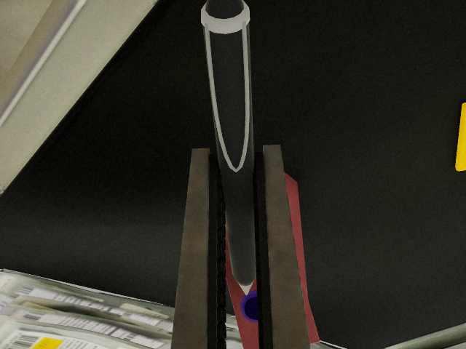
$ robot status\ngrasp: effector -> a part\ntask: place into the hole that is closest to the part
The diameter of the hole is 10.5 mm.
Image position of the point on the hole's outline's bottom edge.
[256, 319]
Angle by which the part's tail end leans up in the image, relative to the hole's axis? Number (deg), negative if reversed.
20
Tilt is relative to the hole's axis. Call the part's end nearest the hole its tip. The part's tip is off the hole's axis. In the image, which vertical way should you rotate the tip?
Up
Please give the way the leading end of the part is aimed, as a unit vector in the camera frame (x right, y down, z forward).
[0.05, 0.60, 0.80]
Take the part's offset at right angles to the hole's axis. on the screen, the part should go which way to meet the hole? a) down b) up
a
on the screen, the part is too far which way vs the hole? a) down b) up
b
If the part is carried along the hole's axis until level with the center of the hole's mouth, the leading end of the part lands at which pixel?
[247, 295]
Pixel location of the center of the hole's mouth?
[255, 306]
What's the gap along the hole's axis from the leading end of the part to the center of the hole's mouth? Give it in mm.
Hard to tell when looking along the axis: probably 0 to 17 mm. A look from the side would settle it.
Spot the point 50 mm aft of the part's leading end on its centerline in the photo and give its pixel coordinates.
[241, 227]
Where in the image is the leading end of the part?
[246, 294]
